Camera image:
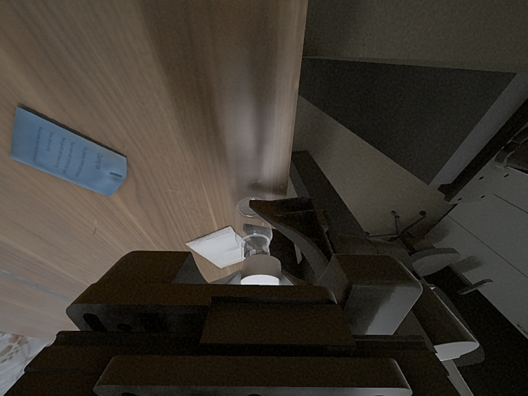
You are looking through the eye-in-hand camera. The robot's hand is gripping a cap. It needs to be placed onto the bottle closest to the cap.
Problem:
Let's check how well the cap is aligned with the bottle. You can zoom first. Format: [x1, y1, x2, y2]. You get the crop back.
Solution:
[210, 200, 310, 300]
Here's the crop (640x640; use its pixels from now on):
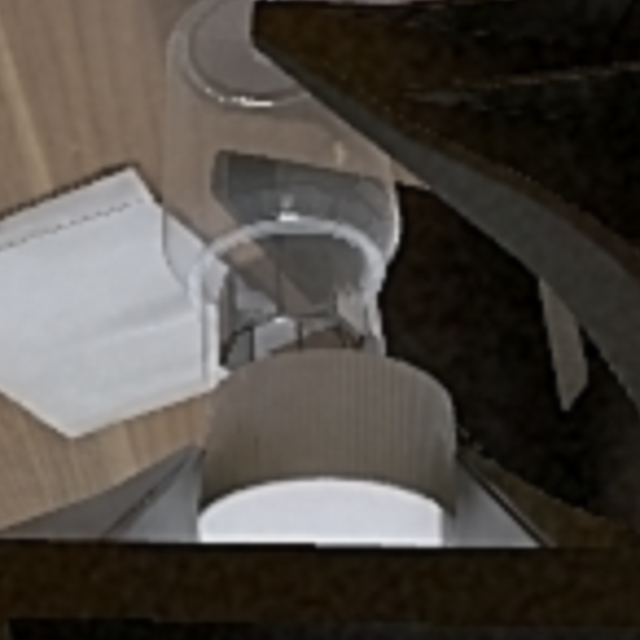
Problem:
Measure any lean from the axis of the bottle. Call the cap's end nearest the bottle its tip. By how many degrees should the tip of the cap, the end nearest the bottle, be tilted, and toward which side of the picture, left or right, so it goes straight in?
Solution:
7° to the left
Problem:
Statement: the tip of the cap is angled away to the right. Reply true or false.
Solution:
true
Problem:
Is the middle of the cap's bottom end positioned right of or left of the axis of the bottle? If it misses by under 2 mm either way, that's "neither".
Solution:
right
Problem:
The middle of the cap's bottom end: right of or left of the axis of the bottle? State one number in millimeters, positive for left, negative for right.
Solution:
-5.0
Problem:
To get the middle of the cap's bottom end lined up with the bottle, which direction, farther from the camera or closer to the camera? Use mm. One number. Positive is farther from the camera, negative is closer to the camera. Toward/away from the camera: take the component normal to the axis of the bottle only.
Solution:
17.1
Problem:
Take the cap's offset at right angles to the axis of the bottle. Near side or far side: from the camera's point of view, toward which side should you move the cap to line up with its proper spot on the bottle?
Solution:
Far side
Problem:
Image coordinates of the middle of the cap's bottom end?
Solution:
[329, 413]
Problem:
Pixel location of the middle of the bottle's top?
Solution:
[292, 352]
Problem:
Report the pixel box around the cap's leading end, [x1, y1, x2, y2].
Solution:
[205, 348, 451, 468]
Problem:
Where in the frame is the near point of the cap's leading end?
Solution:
[324, 348]
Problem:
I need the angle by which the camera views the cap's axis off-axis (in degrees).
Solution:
63°
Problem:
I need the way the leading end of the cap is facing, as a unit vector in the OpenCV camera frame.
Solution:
[0.01, -0.66, 0.75]
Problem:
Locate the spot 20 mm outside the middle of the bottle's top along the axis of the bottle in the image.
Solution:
[301, 466]
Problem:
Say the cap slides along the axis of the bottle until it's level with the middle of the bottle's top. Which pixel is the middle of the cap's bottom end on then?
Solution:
[316, 294]
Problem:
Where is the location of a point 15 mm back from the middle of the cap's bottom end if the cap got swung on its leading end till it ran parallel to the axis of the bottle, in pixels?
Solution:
[340, 516]
